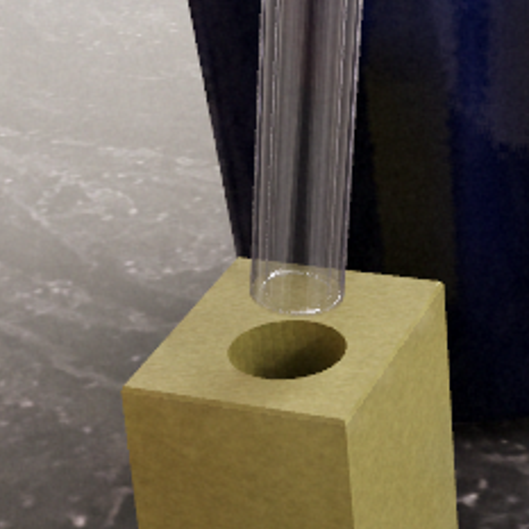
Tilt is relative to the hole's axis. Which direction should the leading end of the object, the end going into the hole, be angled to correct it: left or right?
right

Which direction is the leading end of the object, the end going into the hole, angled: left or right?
left

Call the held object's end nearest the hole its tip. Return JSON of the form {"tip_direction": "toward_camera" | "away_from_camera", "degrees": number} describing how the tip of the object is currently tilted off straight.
{"tip_direction": "away_from_camera", "degrees": 3}

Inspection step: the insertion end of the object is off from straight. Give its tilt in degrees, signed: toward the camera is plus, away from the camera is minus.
-3°

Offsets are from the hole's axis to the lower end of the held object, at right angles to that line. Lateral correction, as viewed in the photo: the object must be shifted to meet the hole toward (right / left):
Left

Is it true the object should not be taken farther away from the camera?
No
